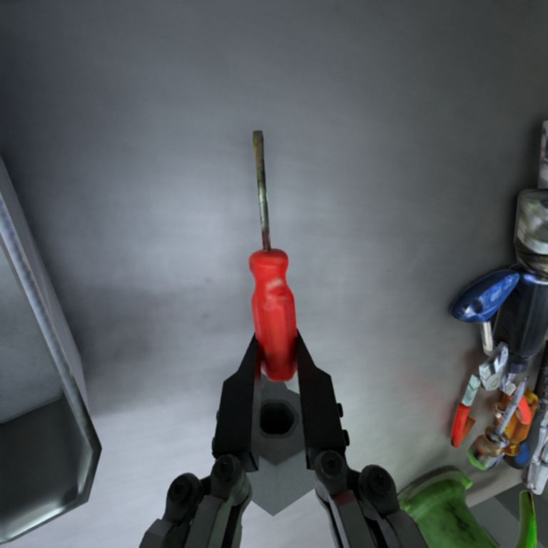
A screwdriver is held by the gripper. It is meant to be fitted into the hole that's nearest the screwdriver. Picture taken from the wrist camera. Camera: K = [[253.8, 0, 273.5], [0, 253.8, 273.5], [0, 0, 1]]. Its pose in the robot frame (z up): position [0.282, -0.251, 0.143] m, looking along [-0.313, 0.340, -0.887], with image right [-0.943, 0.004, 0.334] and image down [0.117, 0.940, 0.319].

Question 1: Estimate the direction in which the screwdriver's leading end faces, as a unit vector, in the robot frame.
[-0.08, 1.00, 0.05]
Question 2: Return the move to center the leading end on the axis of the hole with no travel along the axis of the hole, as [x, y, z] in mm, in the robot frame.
[1.7, -0.1, -0.1]
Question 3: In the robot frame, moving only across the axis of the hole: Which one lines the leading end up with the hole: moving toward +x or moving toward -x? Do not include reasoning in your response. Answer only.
+x
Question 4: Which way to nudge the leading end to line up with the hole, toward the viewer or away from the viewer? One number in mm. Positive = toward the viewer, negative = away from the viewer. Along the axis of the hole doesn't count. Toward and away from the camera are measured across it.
+0.6
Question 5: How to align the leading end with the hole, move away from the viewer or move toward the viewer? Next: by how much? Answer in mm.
toward, 0.6 mm
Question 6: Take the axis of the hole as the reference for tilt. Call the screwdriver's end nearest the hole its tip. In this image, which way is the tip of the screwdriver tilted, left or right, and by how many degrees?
Right, 7 degrees
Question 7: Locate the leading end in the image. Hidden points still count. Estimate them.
(280, 373)
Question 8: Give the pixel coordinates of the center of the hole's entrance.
(275, 417)
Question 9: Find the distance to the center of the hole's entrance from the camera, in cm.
16.9 cm
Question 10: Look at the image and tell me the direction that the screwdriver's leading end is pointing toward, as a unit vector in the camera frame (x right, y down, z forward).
[0.10, 0.94, 0.32]
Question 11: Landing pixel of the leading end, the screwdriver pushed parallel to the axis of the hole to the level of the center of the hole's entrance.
(278, 416)
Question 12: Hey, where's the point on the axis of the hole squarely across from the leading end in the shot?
(277, 373)
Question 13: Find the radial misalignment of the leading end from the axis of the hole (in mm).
1.8 mm
